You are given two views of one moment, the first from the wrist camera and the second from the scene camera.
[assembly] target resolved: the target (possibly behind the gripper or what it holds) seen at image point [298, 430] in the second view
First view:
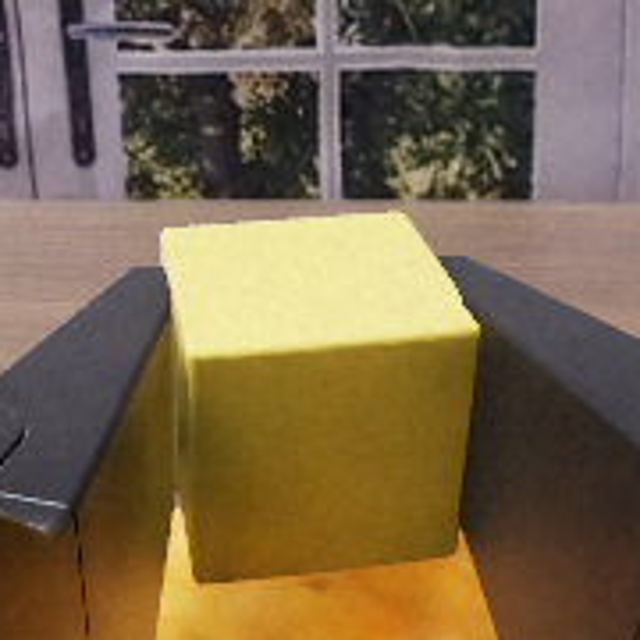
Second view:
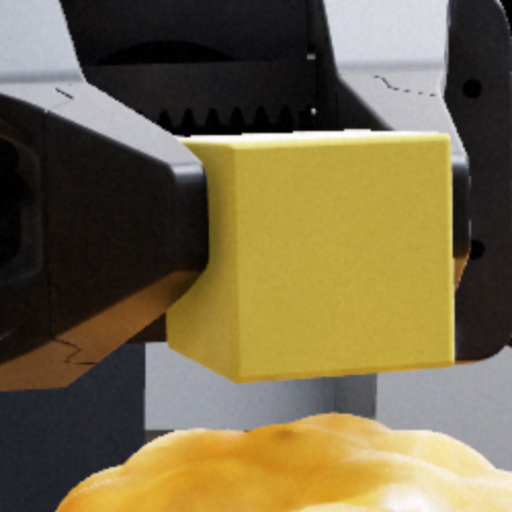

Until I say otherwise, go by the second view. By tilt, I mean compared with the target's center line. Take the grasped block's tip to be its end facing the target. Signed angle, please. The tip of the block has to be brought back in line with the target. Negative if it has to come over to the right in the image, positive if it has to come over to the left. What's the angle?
3°
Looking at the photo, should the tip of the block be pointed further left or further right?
It should be pointed further left.
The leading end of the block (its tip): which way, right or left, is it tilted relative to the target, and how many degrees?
Right, 3°
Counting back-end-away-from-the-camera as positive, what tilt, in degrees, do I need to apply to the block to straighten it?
-7 degrees
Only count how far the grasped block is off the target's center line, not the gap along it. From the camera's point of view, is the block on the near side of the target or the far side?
The near side.
